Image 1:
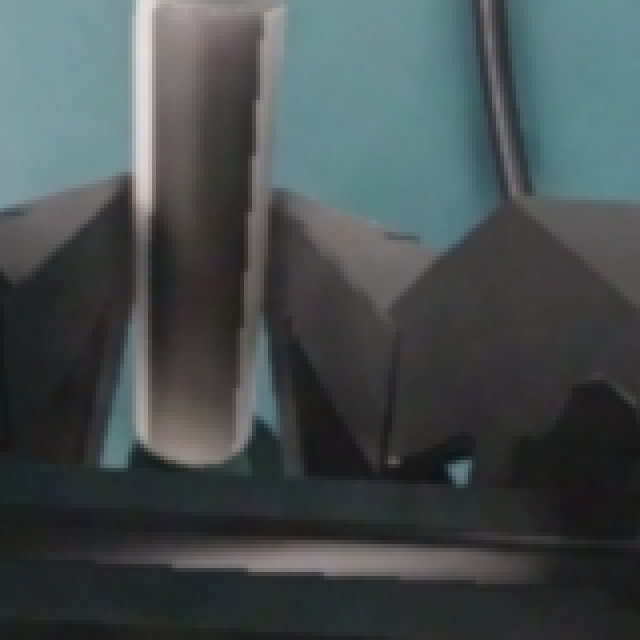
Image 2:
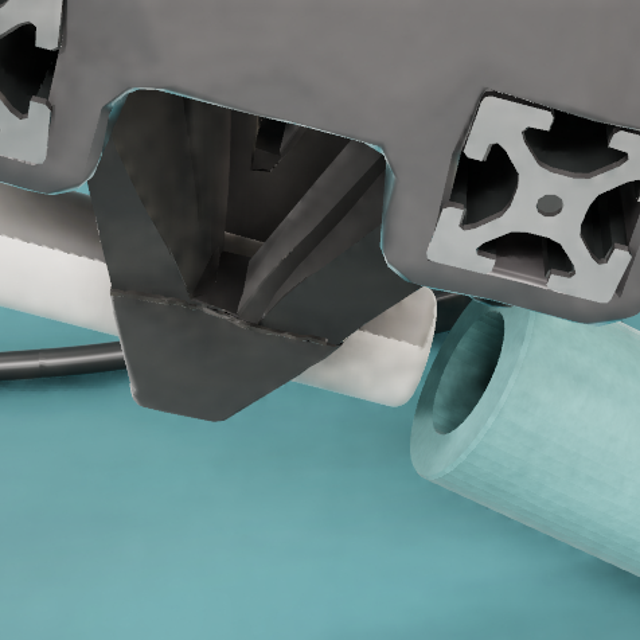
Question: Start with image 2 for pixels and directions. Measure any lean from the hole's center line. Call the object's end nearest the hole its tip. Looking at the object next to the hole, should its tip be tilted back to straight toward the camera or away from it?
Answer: Its tip should be tilted back away from the camera.

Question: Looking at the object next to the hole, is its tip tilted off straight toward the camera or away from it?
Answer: Its tip is tilted off toward the camera.

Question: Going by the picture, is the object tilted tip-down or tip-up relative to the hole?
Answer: tip-up
